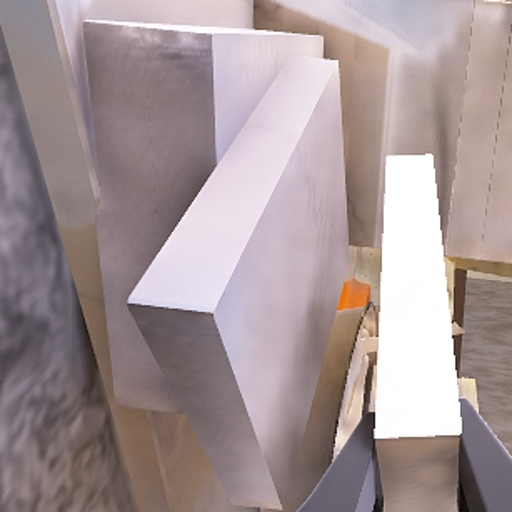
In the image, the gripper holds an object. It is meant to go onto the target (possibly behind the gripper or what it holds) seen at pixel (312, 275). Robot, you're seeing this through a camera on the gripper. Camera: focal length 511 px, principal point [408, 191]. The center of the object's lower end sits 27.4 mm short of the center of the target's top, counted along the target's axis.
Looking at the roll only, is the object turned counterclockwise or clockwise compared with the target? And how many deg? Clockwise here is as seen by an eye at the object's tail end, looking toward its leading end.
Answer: clockwise, 6°
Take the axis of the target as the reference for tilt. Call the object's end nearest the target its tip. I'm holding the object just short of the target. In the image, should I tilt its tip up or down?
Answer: Up
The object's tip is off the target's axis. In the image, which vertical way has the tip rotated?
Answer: Down
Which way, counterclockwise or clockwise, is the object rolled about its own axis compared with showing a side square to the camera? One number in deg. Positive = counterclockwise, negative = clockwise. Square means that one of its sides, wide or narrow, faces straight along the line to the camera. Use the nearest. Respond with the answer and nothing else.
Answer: -35
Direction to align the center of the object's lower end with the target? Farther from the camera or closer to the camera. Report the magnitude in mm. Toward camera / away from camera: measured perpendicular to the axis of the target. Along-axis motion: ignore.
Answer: Unclear from this view: probably between 16 mm closer and 6 mm closer. A closer look or another angle would help.
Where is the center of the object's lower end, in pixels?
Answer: [394, 368]
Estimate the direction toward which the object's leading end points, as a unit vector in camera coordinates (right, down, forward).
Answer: [-1.00, 0.04, 0.01]
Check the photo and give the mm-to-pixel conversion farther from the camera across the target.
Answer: 0.7
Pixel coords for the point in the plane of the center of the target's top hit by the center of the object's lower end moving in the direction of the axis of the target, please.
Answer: [305, 358]
